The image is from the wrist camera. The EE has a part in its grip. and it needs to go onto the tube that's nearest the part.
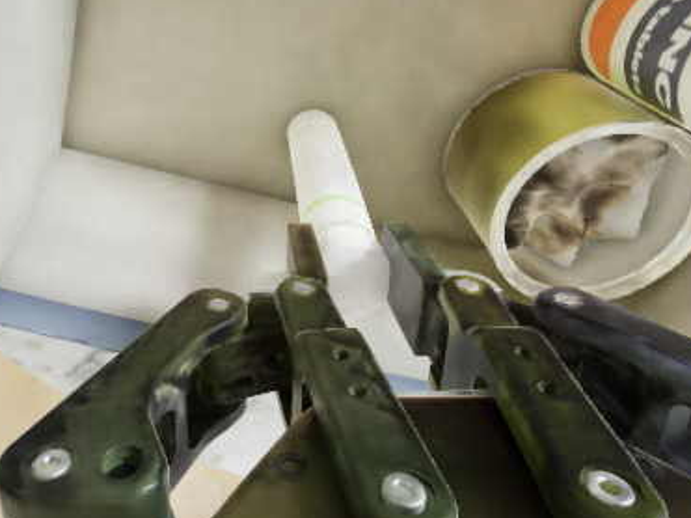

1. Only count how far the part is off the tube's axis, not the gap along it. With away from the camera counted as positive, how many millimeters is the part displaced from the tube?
-3 mm
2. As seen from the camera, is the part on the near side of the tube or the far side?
near
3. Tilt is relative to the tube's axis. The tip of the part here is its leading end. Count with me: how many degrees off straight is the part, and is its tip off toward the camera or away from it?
13.0 degrees, away from the camera.
